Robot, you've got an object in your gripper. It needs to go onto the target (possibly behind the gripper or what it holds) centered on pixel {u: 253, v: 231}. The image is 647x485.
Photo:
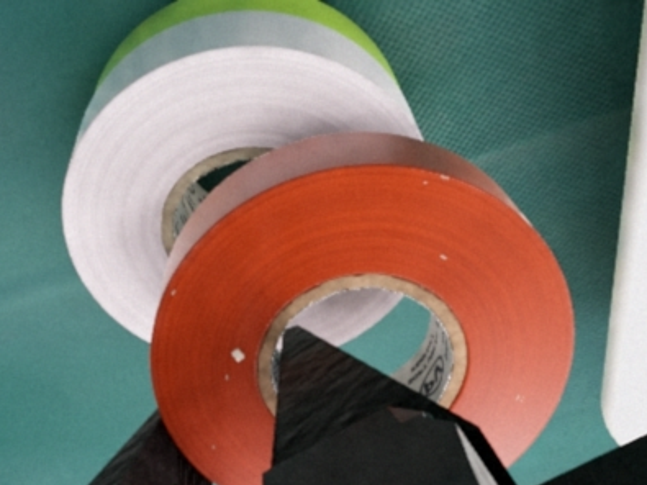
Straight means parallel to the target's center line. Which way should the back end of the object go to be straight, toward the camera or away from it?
Away from the camera, by 11°.
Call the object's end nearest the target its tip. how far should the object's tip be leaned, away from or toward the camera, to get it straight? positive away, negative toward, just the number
-11°
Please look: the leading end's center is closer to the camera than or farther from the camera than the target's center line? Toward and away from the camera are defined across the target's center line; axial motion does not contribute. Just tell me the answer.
farther
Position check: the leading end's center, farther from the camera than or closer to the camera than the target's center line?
farther
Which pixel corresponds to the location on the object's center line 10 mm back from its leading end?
(356, 343)
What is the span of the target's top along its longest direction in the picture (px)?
375 px
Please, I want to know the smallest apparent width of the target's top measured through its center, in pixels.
319 px
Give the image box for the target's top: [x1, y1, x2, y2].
[63, 47, 437, 366]
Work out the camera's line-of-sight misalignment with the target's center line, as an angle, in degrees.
33°
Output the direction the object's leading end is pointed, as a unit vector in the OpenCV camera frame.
[-0.03, -0.48, 0.87]
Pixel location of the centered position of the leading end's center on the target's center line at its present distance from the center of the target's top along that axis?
(256, 276)
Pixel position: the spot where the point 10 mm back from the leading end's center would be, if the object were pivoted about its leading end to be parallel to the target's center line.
(357, 351)
